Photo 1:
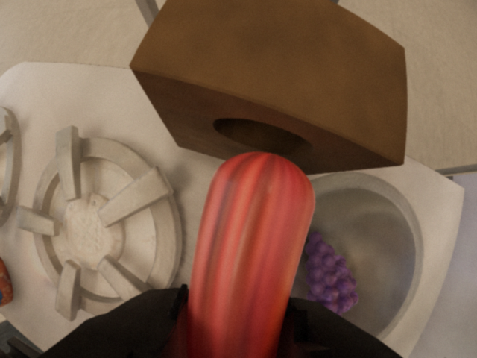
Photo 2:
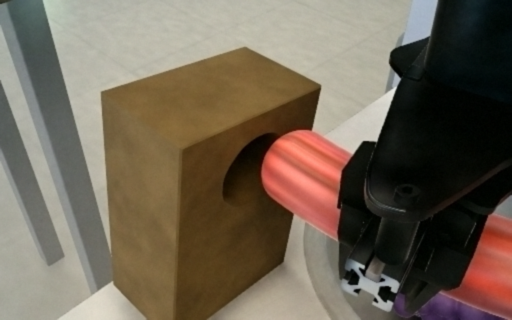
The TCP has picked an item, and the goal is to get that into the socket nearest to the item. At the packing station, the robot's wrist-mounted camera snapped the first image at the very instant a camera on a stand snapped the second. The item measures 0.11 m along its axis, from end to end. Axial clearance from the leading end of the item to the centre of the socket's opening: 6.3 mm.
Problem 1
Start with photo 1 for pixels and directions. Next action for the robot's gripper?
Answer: Swing the item's tail end 13° left, pivoting on its leading end. Move the item 0.010 m away from the camera. Then guide it straight in.
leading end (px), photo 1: (259, 152)
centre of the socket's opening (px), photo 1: (262, 139)
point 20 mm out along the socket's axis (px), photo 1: (244, 204)
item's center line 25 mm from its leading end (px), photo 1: (254, 253)
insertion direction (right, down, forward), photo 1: [0.27, -0.96, 0.07]
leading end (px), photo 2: (267, 157)
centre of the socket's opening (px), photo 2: (253, 170)
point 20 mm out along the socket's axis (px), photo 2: (296, 198)
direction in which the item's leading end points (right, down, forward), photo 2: [-0.86, -0.37, 0.36]
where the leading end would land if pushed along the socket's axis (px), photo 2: (253, 148)
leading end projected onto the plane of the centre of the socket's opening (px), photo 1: (266, 129)
